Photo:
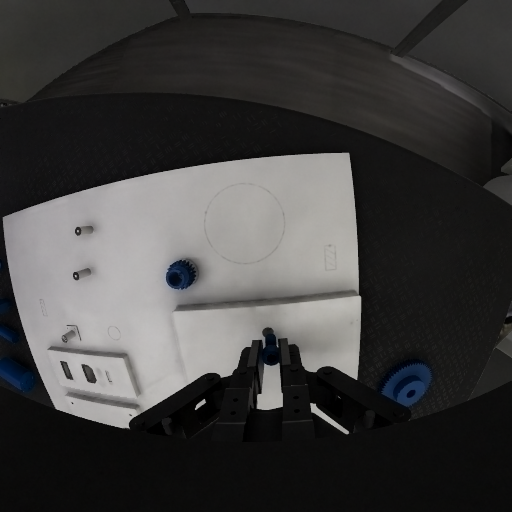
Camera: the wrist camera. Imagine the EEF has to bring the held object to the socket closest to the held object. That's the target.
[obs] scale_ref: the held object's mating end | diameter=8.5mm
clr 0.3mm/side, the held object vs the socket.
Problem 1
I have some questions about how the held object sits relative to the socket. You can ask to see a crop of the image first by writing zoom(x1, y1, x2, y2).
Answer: zoom(220, 270, 320, 370)
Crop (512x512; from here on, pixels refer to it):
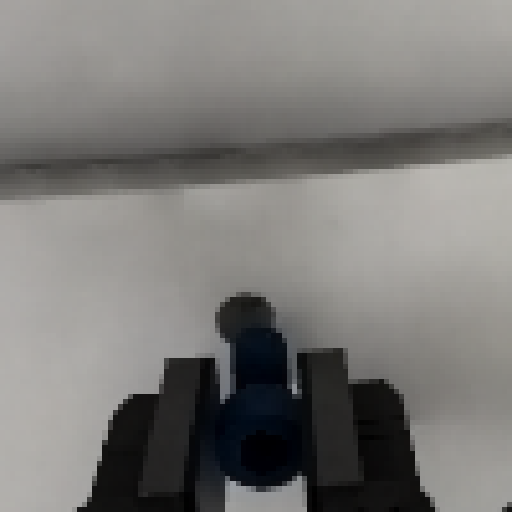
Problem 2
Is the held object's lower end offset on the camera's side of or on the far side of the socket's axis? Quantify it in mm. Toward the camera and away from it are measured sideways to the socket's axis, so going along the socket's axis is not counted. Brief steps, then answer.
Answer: Leading end at (258, 346), socket at (246, 321)
Gap along the axis ≈ 0.5 mm
Pushed straight in, it lands at (258, 344)
Its miss has a component of 23.6 px away from the camera
Scale that way ≈ 5.82 px/mm
Offset = 23.6 / 5.82 = 4.1 mm
Answer: 4.1 mm to the far side
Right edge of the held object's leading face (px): (286, 345)
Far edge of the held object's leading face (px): (259, 369)
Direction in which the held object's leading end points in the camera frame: [0.03, -0.22, 0.97]
